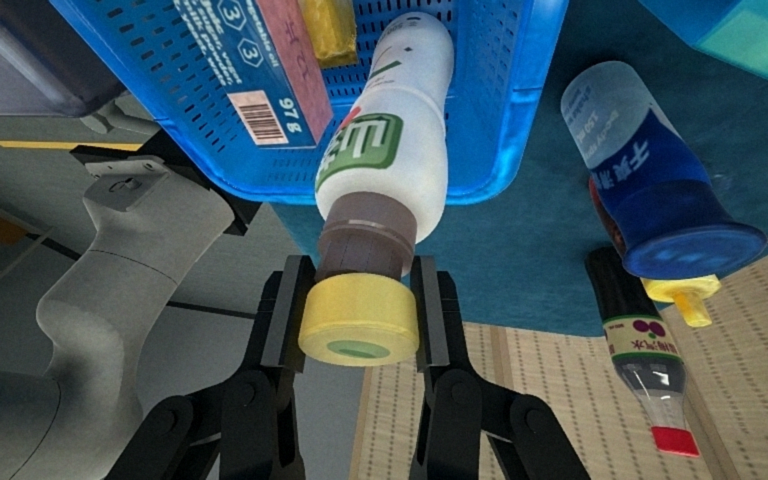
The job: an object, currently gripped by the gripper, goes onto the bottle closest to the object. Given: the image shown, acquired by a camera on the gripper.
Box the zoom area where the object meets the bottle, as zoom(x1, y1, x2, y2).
zoom(260, 210, 470, 420)
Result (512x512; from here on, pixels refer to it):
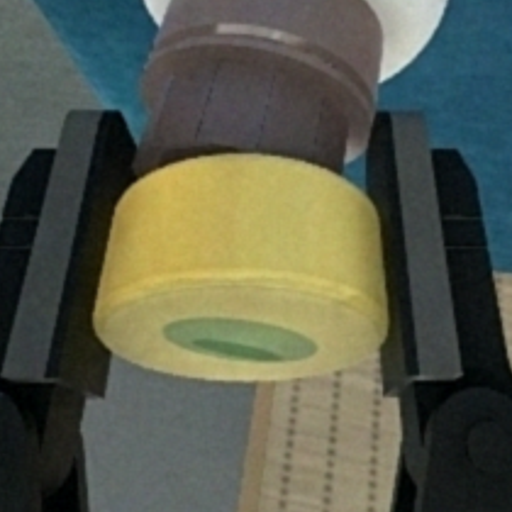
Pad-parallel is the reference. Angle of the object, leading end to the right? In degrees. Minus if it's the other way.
0
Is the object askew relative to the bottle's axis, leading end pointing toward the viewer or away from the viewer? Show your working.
Leading end at (248, 222)
10 mm back along its center line: (245, 285)
If it were straight, that would be at (233, 286)
The difference has a component of 2.6 px toward the viewer
At about 1.91 px/mm, that's 2.6 / 1.91 = 1.4 mm
Its rear end leans asin(1.4 / 10) = 8° that way, so its leading end points away from the viewer
Final answer: Away
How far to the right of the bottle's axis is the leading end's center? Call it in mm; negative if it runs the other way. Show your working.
Leading end at (248, 222), bottle at (234, 194)
Gap along the axis ≈ 5.4 mm
Pushed straight on, it lands at (256, 190)
Its miss has a component of 19.9 px to the right
Scale that way ≈ 6.19 px/mm
Offset = 19.9 / 6.19 = 3.2 mm
Final answer: +3.2
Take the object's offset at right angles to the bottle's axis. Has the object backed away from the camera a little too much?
No
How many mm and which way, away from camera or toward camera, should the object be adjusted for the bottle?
3.6 mm away from the camera.
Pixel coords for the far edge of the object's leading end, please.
(236, 275)
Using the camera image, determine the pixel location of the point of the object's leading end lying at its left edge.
(115, 211)
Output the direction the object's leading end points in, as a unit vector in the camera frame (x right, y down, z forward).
[-0.01, -0.76, 0.65]
